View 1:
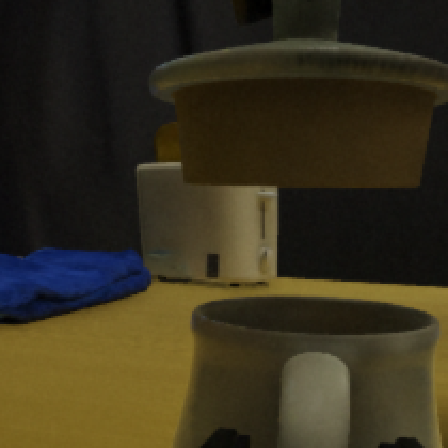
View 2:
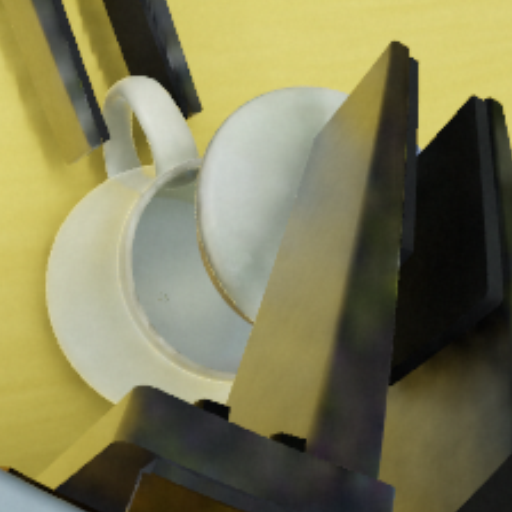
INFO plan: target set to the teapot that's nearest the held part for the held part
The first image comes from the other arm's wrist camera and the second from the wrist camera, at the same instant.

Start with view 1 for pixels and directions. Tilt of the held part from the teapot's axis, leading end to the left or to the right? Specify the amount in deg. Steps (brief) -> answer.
Leading end at (300, 185)
20 mm back along its center line: (304, 64)
If it were straight, that would be at (306, 66)
The difference has a component of 1.6 px to the left
At about 4.92 px/mm, that's 1.6 / 4.92 = 0.3 mm
Its rear end leans asin(0.3 / 20) = 1° that way, so its leading end points to the right
Answer: Right, 1°
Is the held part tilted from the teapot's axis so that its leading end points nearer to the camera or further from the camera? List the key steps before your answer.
Leading end at (300, 185)
20 mm back along its center line: (304, 64)
If it were straight, that would be at (306, 66)
The difference has a component of 2.0 px nearer to the camera
At about 1.43 px/mm, that's 2.0 / 1.43 = 1.4 mm
Its rear end leans asin(1.4 / 20) = 4° that way, so its leading end points further from the camera
Answer: Further
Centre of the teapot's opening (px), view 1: (314, 311)
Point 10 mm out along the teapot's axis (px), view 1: (317, 267)
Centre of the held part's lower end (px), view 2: (301, 235)
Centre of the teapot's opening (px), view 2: (240, 264)
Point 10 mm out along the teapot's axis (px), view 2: (255, 257)
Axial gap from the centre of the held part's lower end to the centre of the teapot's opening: 26.5 mm
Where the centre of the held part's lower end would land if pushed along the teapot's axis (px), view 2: (255, 256)
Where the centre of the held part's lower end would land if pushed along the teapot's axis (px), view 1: (295, 310)
